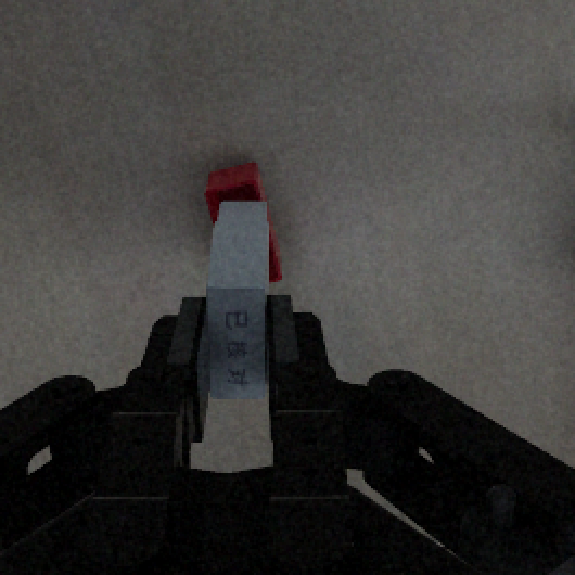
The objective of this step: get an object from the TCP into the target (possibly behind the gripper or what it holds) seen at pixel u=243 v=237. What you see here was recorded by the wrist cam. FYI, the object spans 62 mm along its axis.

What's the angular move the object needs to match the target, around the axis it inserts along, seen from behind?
13 degrees counterclockwise

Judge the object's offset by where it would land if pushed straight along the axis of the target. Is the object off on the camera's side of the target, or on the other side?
the other side

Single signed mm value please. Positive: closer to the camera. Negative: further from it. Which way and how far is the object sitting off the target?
-3.3

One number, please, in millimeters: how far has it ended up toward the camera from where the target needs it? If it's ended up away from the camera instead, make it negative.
-3.3 mm
